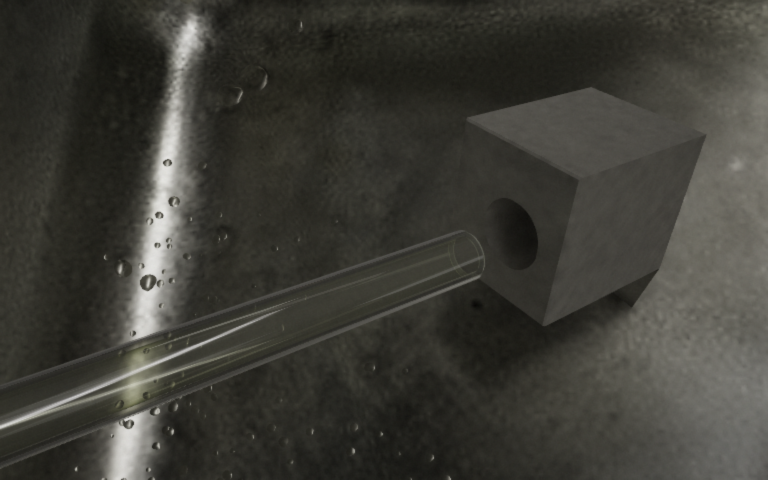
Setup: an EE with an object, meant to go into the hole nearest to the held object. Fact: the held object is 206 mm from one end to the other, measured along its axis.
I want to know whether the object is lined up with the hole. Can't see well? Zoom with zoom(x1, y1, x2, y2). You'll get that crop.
zoom(330, 140, 610, 420)
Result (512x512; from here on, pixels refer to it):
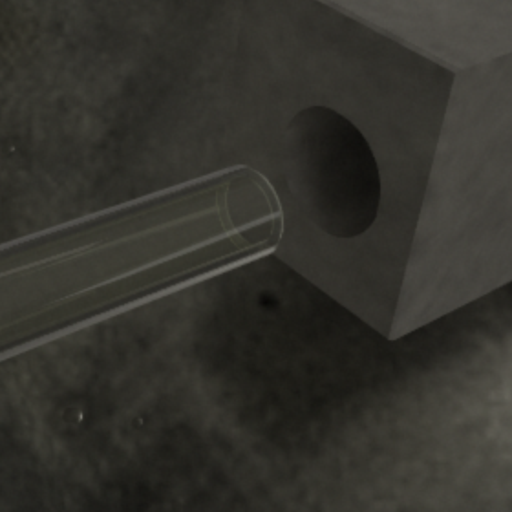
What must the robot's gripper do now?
It's lined up and straight, so slide it straight in.
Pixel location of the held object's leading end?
(252, 209)
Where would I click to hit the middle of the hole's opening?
(329, 172)
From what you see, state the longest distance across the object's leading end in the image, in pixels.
96
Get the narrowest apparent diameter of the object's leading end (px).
58
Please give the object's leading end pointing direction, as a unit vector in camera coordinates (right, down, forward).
[0.80, -0.26, 0.54]
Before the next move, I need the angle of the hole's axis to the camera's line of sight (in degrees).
48
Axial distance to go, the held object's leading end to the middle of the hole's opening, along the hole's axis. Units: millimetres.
13.7 mm
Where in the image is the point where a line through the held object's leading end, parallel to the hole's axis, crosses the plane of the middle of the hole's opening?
(340, 175)
